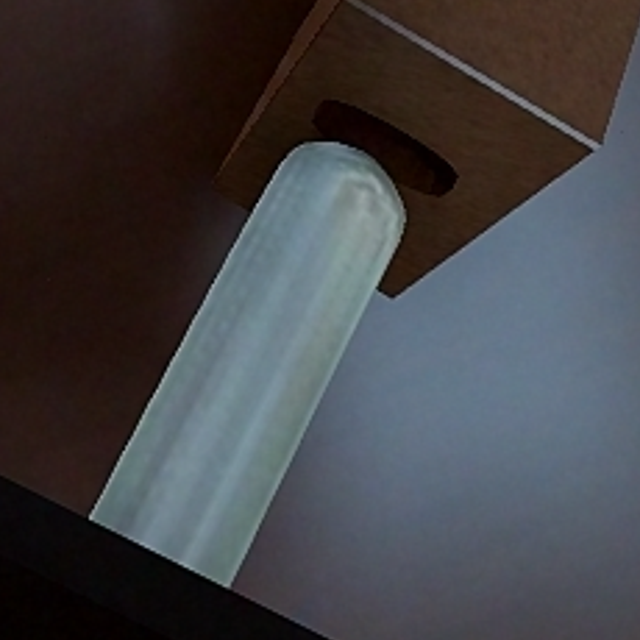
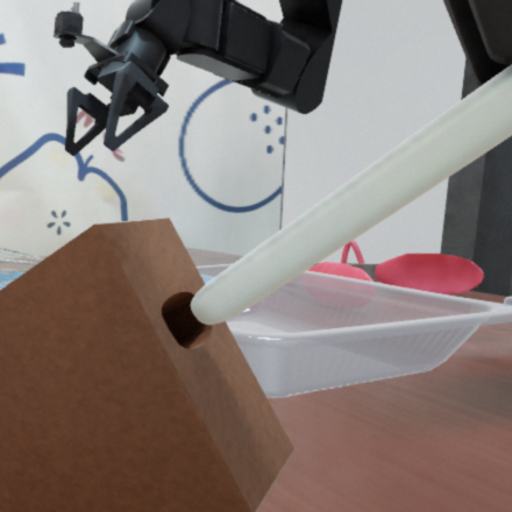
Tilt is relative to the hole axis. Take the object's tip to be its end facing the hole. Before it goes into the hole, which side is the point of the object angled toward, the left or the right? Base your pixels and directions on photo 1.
It's angled toward the right.
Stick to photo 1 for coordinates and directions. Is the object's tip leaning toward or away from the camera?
It's leaning away from the camera.
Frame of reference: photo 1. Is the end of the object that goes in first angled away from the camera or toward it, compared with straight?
away
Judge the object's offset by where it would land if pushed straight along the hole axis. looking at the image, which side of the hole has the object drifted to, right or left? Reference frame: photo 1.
left
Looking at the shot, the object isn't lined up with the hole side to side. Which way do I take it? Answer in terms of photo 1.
Right
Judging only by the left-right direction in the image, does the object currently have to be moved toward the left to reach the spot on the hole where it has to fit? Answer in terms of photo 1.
No
